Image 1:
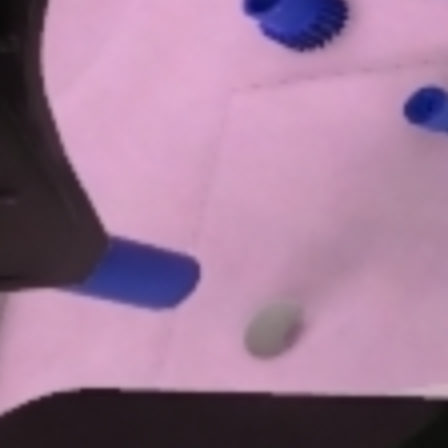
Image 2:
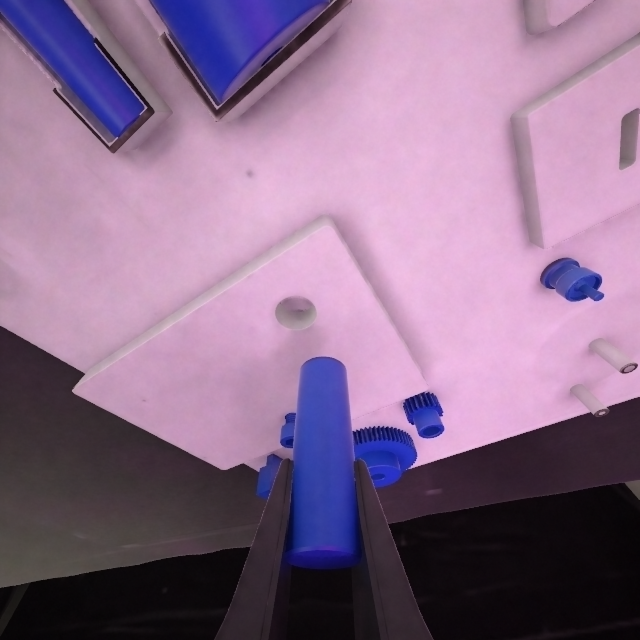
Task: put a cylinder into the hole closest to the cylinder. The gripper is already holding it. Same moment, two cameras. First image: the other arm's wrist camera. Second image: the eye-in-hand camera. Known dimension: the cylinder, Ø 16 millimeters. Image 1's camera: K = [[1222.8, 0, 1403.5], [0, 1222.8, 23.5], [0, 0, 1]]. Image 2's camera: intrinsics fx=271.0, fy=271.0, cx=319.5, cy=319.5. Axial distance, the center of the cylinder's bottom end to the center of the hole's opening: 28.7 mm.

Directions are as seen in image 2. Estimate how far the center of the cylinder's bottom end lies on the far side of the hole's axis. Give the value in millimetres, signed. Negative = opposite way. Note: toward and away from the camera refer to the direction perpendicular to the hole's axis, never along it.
4
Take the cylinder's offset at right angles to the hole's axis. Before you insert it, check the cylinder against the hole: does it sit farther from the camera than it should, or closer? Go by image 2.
Farther
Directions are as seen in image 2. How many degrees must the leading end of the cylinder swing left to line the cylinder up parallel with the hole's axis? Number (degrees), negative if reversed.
3
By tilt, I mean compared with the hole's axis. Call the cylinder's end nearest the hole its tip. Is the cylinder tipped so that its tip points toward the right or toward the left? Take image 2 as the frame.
Its tip points toward the right.
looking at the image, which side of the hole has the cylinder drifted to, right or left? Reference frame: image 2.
right
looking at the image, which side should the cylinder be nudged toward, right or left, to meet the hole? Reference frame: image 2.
left
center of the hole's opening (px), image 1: [274, 328]
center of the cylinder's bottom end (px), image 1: [170, 282]
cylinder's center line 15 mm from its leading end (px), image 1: [121, 270]
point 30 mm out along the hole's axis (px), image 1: [181, 308]
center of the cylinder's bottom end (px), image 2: [323, 371]
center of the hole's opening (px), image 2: [296, 314]
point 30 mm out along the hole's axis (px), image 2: [293, 367]
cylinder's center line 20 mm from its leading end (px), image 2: [323, 425]
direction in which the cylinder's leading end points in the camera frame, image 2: [0.01, -0.61, 0.79]
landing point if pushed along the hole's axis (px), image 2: [319, 321]
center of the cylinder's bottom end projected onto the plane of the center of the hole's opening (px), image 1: [259, 302]
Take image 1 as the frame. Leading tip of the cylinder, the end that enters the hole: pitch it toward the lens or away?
Toward the lens
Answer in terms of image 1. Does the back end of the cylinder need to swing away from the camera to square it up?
Yes
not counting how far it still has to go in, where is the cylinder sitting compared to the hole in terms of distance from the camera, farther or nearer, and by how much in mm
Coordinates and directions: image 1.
farther, 9 mm
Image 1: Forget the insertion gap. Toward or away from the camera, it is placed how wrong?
Too far away from the camera
